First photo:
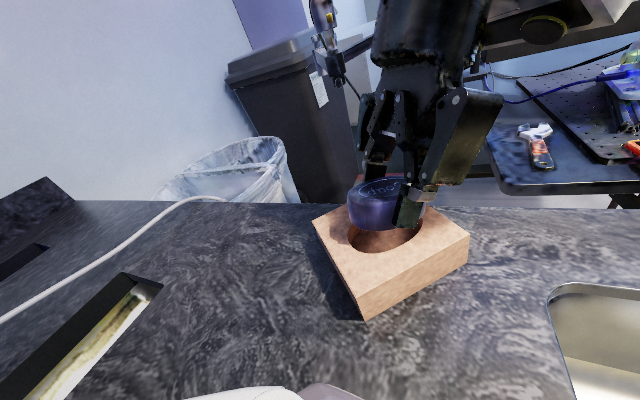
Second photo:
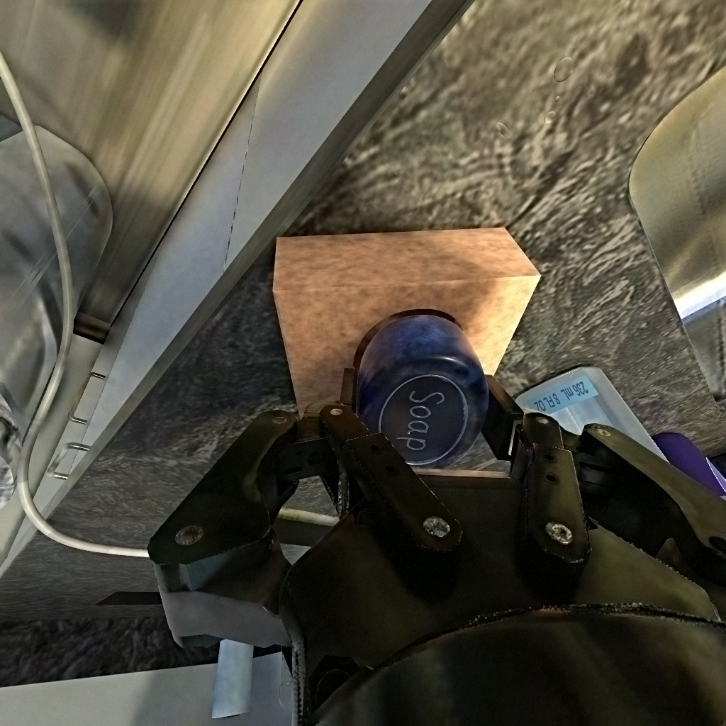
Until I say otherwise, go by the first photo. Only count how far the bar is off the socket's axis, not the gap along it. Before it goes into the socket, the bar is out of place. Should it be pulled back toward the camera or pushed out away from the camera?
Pulled back
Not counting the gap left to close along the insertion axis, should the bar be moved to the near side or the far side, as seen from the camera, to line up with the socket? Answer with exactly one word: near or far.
near
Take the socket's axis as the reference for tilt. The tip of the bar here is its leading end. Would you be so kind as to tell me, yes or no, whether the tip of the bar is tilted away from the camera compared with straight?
No
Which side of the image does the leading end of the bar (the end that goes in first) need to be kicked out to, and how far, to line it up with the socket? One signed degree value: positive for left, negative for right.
-8°
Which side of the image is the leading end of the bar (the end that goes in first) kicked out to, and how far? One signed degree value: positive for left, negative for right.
8°
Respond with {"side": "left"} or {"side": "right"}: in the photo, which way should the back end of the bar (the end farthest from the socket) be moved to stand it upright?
{"side": "left"}
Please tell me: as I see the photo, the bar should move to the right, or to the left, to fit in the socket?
To the left
